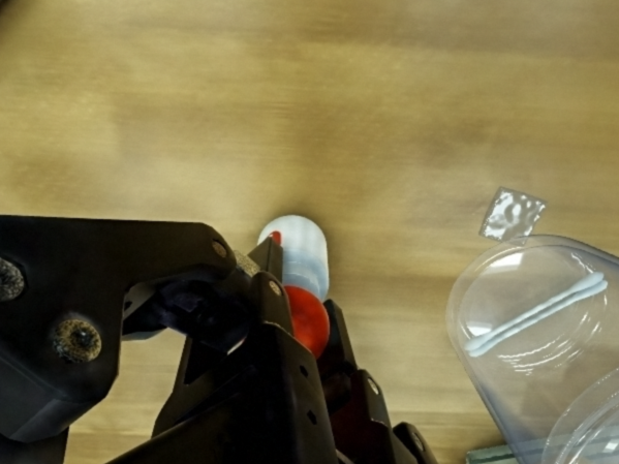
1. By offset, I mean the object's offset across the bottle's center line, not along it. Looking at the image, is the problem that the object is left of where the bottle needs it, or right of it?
It's left of it.
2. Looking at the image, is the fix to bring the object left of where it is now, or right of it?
The fix is to bring it right.
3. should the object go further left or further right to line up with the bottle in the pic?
further right
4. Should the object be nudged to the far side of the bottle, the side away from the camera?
No
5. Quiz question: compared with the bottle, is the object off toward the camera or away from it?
Away from it
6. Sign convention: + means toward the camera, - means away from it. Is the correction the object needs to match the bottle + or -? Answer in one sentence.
The correction is +.
